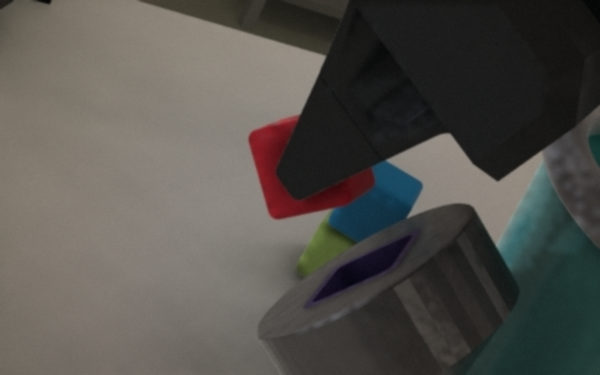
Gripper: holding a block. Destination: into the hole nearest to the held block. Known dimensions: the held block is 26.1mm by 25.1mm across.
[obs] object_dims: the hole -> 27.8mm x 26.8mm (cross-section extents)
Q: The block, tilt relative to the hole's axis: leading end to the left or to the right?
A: Left
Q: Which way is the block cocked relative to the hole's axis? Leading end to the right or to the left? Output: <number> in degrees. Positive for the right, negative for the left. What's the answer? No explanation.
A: -15.2
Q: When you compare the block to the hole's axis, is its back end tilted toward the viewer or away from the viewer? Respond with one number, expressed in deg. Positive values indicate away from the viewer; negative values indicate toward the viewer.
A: 1.1
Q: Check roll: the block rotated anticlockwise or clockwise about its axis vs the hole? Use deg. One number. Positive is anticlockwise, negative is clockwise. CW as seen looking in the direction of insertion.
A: 1.3
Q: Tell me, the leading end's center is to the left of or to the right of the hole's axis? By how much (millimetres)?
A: 0 mm
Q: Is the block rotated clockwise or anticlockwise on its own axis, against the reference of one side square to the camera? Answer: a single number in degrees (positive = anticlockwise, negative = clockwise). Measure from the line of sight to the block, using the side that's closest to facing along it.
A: -23.8
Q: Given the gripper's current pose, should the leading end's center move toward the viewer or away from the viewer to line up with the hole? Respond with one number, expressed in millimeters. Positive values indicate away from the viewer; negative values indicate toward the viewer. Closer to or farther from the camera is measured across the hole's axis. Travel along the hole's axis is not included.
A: 0
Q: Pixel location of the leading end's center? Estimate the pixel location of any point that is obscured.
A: [324, 204]
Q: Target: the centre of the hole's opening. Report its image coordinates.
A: [363, 268]
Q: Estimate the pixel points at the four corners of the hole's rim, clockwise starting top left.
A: [338, 267], [414, 232], [389, 269], [309, 304]
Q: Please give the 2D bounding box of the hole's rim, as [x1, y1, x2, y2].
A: [309, 232, 414, 304]
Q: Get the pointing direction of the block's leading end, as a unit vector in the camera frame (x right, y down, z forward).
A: [0.27, 0.96, 0.11]
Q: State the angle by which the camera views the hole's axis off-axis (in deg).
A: 77.4
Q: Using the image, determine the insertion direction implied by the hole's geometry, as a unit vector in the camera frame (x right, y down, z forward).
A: [0.51, 0.85, 0.13]
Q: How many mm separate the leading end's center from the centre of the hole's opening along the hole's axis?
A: 22 mm
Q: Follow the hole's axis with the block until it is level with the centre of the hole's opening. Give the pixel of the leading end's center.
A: [362, 268]
